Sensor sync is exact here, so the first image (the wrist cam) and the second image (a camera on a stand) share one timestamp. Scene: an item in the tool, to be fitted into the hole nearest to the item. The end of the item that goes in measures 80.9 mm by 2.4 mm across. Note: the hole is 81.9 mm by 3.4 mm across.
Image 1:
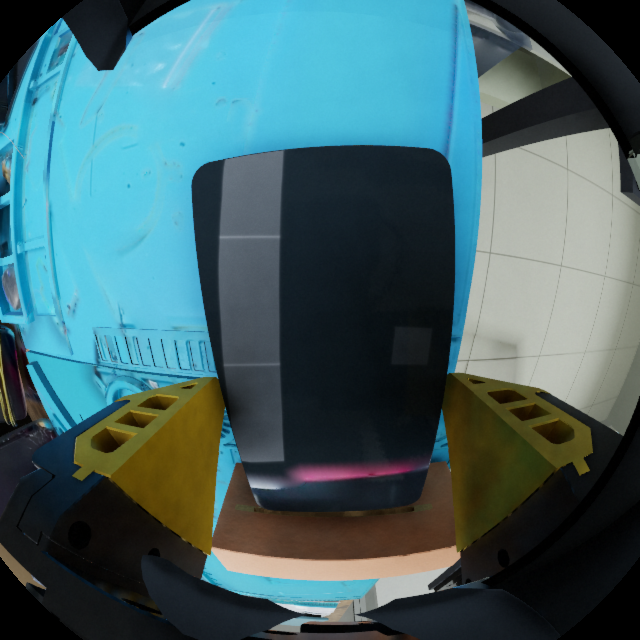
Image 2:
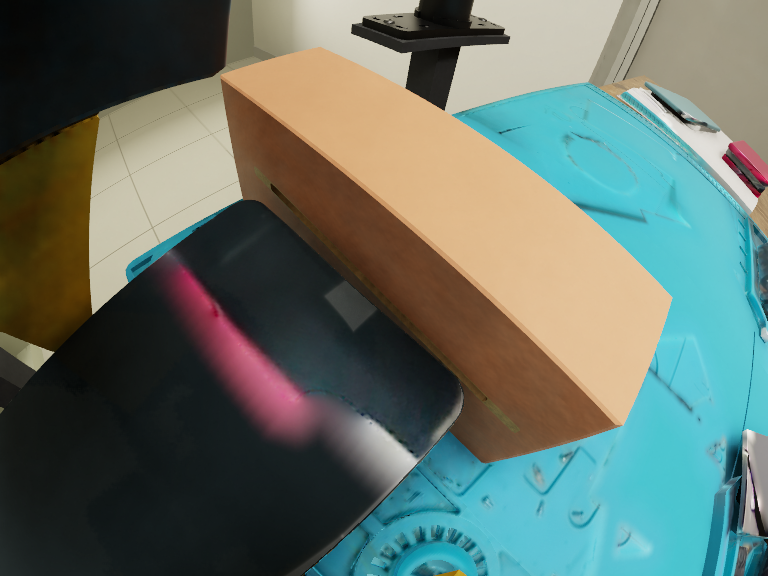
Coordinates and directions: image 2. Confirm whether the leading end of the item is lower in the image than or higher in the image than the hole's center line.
higher
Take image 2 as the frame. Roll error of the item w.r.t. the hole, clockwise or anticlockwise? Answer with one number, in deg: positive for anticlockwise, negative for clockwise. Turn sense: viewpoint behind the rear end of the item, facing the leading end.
-1
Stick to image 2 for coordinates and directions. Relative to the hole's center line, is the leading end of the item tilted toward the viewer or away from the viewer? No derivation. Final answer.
toward
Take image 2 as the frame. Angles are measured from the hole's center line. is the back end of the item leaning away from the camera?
yes
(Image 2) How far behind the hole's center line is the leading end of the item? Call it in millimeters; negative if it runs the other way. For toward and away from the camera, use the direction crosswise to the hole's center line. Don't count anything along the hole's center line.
1.0
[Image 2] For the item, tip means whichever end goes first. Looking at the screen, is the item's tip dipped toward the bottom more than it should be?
No
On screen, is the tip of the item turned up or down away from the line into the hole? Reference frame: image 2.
up
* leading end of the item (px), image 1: [338, 510]
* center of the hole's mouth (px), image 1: [335, 514]
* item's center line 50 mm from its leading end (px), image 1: [335, 440]
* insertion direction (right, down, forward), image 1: [-0.01, 0.94, 0.35]
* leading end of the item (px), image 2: [346, 279]
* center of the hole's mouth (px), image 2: [360, 275]
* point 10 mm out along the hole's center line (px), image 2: [327, 298]
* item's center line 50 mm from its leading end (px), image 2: [183, 420]
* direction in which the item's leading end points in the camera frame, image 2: [0.68, -0.61, 0.41]
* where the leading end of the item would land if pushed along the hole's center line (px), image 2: [356, 272]
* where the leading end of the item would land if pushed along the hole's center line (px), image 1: [338, 513]
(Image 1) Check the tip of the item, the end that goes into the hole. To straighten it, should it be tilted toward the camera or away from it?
Away from it
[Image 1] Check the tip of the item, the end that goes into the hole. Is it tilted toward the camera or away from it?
Toward the camera
